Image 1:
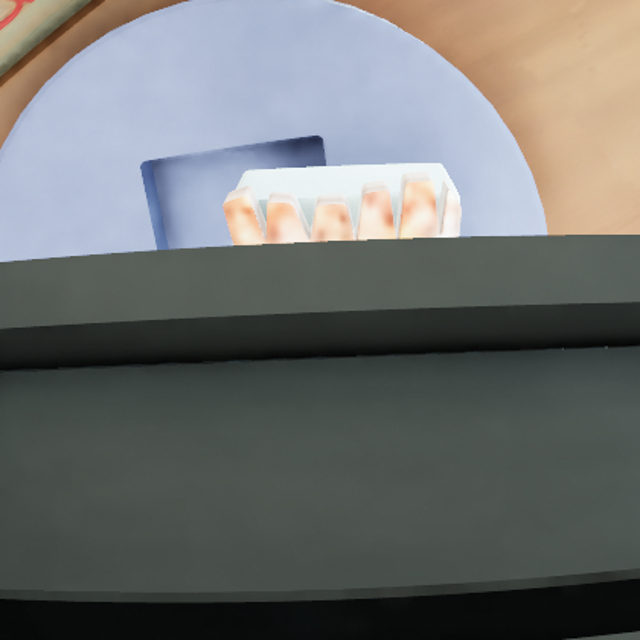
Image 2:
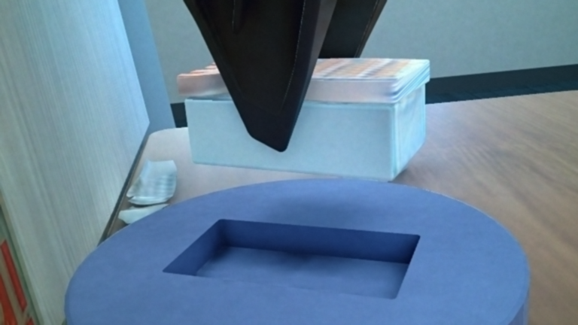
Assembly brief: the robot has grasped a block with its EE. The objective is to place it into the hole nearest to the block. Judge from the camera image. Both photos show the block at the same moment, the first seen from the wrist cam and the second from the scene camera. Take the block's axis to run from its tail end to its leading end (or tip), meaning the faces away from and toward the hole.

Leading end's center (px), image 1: (349, 332)
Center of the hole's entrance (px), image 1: (255, 299)
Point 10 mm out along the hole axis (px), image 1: (251, 316)
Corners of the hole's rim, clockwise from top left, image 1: (139, 162), (322, 134), (361, 422), (201, 440)
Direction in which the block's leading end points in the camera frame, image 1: [-0.04, -0.46, 0.89]
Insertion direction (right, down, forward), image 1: [-0.04, -0.46, 0.89]
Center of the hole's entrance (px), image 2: (294, 253)
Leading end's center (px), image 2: (309, 154)
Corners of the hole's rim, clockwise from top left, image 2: (160, 272), (219, 218), (421, 235), (395, 299)
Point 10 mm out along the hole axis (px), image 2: (291, 223)
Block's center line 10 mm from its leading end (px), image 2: (307, 124)
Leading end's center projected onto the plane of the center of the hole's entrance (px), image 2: (314, 225)
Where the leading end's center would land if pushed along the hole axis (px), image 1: (347, 286)
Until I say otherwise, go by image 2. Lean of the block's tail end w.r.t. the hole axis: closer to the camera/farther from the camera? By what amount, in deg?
0.2 deg closer
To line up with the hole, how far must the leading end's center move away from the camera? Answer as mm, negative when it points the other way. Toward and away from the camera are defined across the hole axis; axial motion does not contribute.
-19.8
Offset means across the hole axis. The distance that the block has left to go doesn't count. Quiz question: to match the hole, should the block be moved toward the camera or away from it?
Toward it
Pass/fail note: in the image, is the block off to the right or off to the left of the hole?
Off to the right
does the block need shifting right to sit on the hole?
no
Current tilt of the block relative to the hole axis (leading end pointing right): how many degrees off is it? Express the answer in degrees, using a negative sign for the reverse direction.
-0.2
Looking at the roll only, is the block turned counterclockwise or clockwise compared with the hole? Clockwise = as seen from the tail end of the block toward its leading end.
Clockwise
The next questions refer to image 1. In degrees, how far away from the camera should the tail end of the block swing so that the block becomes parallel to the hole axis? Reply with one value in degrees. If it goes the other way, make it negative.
-0.3
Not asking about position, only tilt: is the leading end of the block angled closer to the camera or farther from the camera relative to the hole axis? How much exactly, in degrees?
0.3 deg closer
